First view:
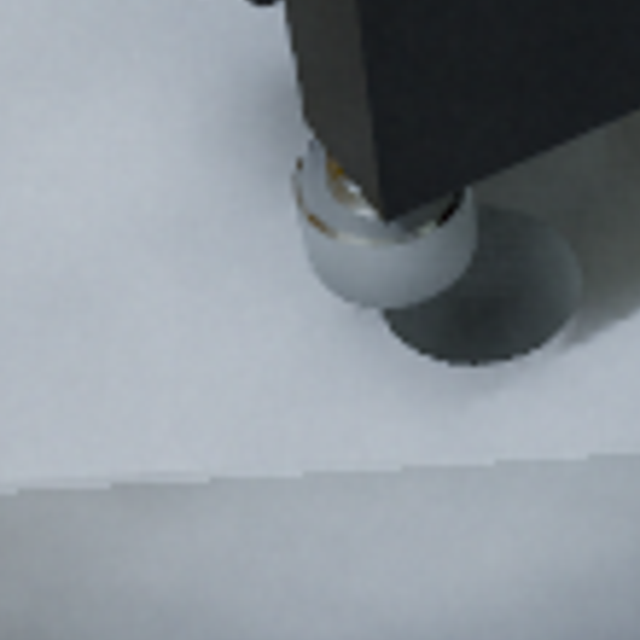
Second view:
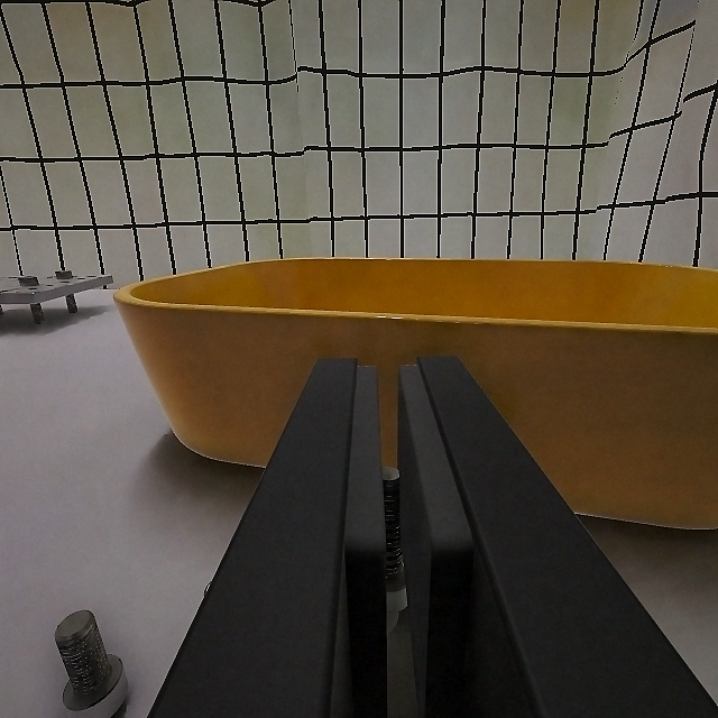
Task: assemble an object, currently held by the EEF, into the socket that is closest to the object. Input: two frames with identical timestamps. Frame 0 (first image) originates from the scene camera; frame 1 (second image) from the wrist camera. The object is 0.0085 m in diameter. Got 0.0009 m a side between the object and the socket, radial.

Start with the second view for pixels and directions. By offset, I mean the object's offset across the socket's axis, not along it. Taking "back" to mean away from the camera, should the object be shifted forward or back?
forward
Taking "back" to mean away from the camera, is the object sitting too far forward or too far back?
too far back
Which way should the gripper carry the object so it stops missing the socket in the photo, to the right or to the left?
It should carry it to the left.
